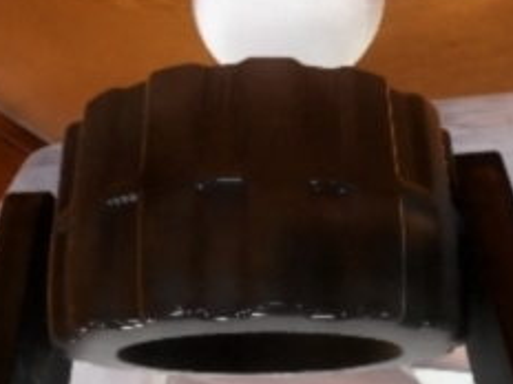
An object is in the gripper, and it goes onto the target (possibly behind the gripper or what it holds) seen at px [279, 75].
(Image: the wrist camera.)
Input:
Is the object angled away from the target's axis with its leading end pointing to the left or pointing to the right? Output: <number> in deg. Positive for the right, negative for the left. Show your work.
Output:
Leading end at (256, 156)
30 mm back along its center line: (259, 345)
If it were straight, that would be at (237, 344)
The difference has a component of 22.3 px to the right
At about 6.94 px/mm, that's 22.3 / 6.94 = 3.2 mm
Its tail end leans asin(3.2 / 30) = 6° that way, so its leading end points to the left
=> -6
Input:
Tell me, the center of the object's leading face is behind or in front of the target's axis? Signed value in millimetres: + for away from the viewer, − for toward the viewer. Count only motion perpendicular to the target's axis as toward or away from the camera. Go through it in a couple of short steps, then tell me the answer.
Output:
Leading end at (256, 156), target at (279, 75)
Gap along the axis ≈ 17.8 mm
Pushed straight on, it lands at (265, 66)
Its miss has a component of 7.8 px toward the viewer
Scale that way ≈ 3.04 px/mm
Offset = 7.8 / 3.04 = 2.6 mm
=> -2.6
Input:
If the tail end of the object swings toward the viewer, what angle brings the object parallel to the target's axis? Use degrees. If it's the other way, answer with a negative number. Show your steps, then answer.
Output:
If it were straight, the object would be seen about 65° from end-on
It's seen about 65° from end-on
Its tail end leans 65 - 65 = 0°
=> 0
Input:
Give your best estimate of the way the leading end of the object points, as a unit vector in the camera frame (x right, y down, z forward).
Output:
[-0.01, -0.90, 0.44]
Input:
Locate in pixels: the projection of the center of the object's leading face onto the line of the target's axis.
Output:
(271, 164)
